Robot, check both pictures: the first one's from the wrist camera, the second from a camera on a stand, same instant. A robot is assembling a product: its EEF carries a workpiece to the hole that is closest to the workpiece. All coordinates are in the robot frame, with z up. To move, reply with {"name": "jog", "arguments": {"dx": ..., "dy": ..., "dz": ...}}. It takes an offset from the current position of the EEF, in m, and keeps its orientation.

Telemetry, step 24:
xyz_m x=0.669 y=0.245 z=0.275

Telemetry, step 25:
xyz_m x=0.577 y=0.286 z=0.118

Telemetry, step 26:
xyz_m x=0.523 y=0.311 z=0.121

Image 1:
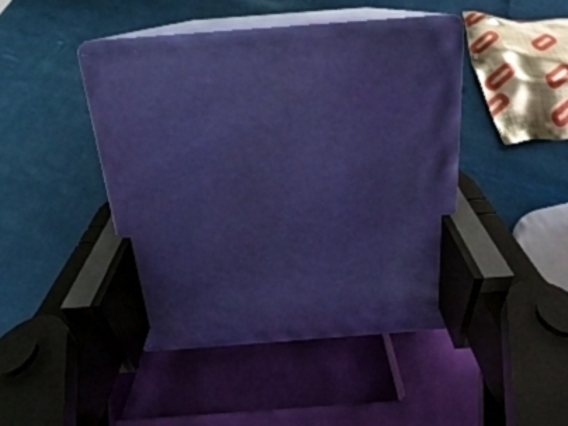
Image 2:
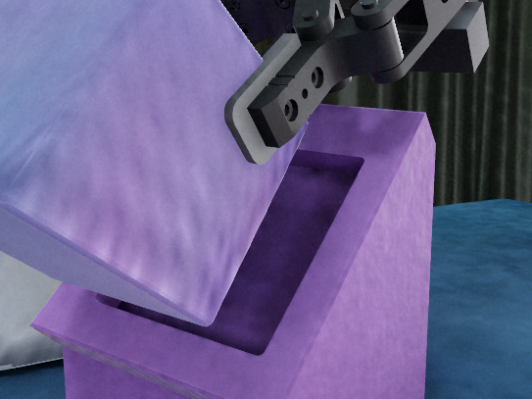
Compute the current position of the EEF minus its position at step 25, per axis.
x=-0.054 y=0.025 z=0.003
